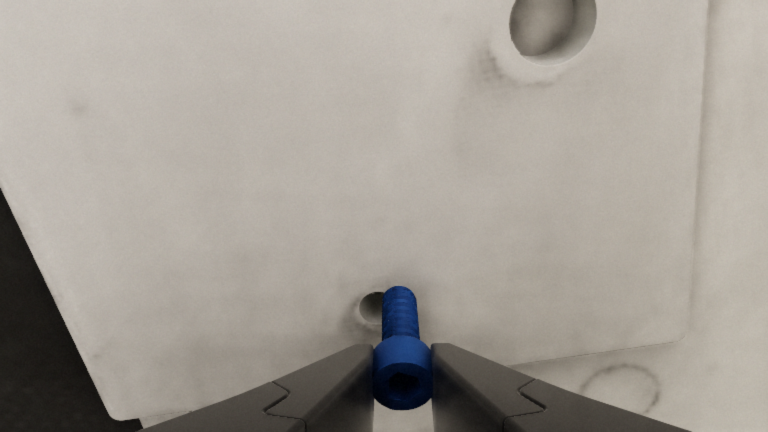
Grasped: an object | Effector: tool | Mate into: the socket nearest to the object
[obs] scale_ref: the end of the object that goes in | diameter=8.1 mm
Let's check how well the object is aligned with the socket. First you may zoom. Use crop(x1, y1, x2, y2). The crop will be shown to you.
crop(310, 240, 460, 390)
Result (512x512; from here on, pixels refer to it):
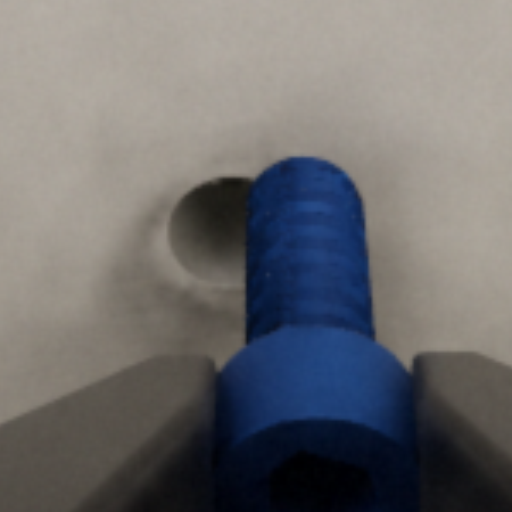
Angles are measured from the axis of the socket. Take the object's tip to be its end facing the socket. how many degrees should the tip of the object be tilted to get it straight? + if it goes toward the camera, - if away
-4°
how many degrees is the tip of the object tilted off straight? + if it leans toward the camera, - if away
+4°
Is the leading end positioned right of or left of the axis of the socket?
right
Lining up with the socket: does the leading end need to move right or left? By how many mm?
left, 5.1 mm
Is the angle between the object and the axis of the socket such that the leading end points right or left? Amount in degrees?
right, 1°
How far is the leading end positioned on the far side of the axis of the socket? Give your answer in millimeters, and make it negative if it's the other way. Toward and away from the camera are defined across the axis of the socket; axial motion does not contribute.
-3.1
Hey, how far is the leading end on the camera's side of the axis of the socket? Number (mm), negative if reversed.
3.1
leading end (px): (304, 205)
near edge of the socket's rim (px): (230, 179)
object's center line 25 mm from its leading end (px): (315, 465)
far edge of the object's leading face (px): (305, 253)
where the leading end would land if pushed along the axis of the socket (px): (303, 193)
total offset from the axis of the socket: 6.0 mm
